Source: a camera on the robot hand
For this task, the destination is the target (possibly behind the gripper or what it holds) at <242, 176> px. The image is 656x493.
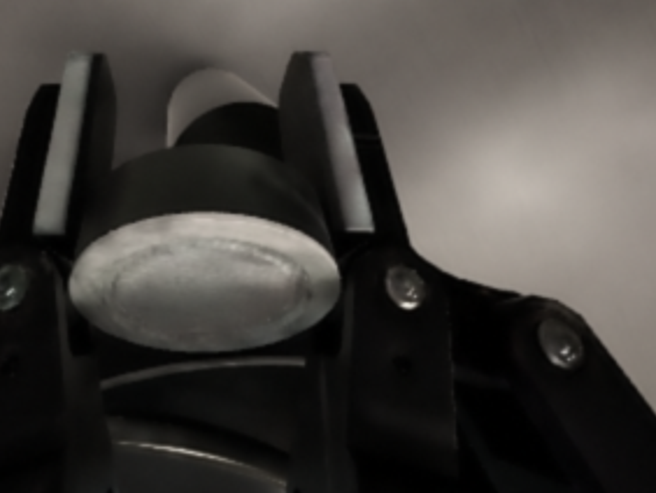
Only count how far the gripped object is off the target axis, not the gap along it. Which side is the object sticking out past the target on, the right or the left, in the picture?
left
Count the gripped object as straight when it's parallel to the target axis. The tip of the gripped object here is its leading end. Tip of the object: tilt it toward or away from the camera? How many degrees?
Away, 26°
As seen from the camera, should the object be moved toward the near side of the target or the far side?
far
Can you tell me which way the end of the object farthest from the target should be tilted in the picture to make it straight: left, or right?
Right
